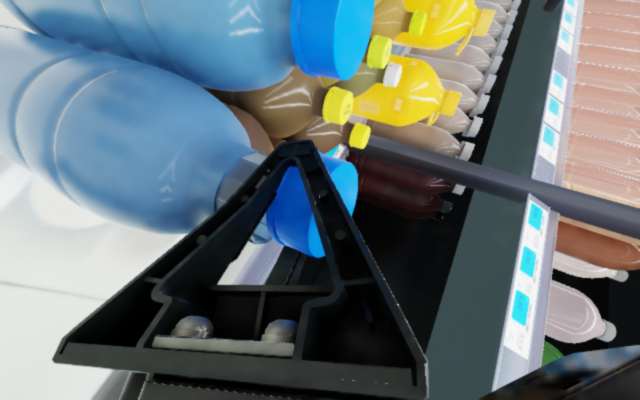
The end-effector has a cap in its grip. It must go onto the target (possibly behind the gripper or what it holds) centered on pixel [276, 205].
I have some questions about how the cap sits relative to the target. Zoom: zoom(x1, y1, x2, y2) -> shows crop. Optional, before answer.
zoom(180, 130, 350, 300)
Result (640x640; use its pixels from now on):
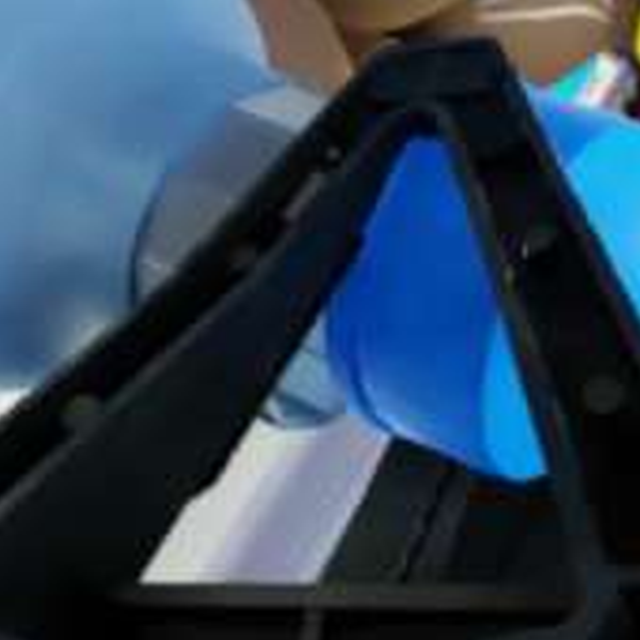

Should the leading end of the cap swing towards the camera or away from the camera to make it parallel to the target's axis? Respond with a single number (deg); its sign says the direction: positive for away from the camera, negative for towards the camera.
-7.2

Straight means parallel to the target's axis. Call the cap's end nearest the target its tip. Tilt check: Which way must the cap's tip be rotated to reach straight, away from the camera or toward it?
The tip must be rotated 7.2° toward the camera.

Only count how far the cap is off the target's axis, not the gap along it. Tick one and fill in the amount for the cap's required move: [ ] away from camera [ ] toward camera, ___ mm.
Toward camera, 7 mm

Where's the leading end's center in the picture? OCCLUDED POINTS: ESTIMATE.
(451, 254)

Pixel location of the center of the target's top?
(362, 283)

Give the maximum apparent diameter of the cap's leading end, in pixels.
373

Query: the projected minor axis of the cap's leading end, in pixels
193

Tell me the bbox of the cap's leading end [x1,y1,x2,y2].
[323, 71, 547, 428]

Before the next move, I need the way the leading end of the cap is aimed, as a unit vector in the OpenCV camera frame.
[-0.84, -0.30, 0.44]

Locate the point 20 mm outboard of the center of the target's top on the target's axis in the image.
(518, 352)

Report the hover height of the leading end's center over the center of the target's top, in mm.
6

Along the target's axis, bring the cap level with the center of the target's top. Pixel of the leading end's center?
(412, 238)
